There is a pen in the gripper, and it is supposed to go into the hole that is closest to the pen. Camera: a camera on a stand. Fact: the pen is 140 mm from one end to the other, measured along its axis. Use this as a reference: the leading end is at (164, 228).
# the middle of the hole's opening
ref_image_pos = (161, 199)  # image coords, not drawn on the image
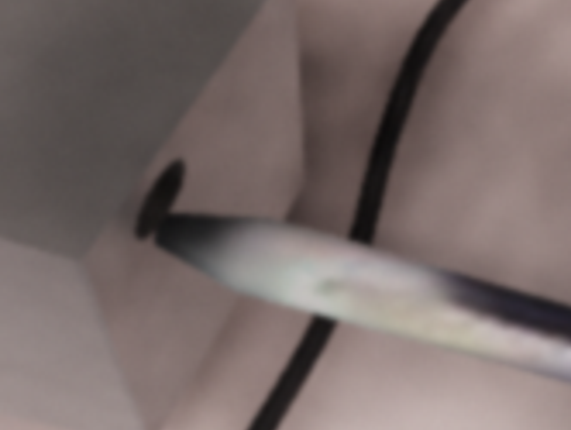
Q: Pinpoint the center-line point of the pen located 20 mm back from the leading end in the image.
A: (339, 277)
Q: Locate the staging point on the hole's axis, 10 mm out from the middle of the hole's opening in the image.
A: (253, 228)
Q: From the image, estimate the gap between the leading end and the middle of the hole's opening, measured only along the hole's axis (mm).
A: 1.0
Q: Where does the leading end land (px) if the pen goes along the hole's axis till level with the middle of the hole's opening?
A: (154, 225)
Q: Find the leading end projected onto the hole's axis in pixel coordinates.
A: (170, 202)
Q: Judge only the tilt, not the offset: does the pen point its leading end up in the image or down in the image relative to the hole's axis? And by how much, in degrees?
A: 2° down
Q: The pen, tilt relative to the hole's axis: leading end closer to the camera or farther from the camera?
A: farther
